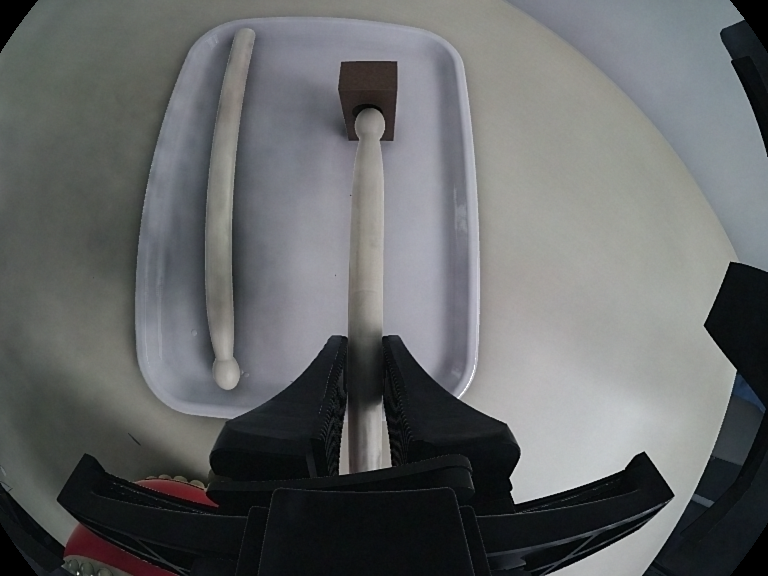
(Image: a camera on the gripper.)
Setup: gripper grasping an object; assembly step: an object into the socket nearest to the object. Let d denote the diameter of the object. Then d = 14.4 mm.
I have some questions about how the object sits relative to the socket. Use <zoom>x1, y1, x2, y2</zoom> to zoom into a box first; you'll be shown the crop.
<zoom>310, 60, 450, 200</zoom>
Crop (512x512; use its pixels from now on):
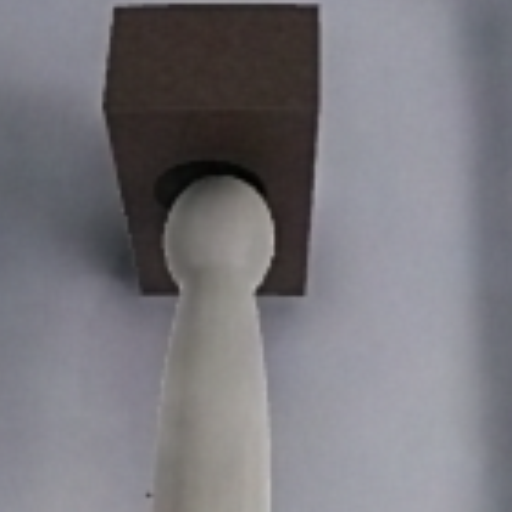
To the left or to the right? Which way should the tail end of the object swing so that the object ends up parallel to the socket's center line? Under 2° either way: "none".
none
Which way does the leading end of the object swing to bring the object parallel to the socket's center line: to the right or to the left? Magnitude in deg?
0°
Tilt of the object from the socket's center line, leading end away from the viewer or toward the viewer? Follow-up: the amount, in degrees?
4° away
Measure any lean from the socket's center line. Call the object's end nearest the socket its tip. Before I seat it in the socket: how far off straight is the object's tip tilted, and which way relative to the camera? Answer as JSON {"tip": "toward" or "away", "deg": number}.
{"tip": "away", "deg": 4}
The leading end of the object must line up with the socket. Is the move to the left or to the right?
Left
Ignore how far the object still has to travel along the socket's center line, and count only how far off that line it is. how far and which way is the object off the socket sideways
1.5 mm right
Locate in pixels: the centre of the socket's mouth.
(209,191)
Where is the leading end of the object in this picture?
(221,183)
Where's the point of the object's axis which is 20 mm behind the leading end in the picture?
(216,303)
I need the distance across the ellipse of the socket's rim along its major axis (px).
112
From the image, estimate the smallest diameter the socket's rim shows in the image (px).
60
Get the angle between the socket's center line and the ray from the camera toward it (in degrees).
55
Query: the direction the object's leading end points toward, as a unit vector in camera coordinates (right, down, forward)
[0.01, -1.00, 0.10]
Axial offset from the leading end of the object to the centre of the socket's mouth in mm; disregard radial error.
0.8 mm
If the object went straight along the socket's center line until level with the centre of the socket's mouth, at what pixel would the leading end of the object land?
(221,179)
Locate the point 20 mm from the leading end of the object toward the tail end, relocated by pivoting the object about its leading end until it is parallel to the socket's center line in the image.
(216,307)
